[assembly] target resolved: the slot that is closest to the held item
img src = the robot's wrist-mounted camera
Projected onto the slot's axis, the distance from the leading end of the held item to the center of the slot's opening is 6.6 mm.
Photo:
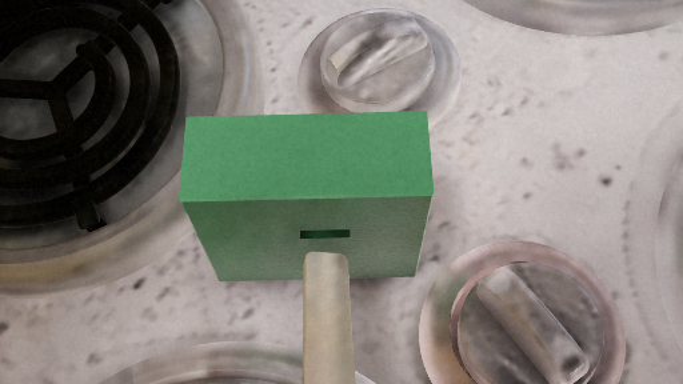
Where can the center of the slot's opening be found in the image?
x=324, y=234
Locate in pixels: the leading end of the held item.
x=325, y=255
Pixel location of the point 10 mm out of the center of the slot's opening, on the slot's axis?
x=324, y=272
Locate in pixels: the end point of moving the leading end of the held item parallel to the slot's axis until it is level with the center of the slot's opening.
x=325, y=230
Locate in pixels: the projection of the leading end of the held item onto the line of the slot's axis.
x=324, y=259
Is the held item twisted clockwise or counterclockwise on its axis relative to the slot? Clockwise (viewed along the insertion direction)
clockwise
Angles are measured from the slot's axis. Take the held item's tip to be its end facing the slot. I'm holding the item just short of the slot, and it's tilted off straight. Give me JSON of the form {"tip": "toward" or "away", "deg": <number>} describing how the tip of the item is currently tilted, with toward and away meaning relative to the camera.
{"tip": "away", "deg": 5}
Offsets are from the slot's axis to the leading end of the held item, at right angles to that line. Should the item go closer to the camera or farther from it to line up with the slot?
Farther
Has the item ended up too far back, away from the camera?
No
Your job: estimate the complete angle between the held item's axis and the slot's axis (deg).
5°
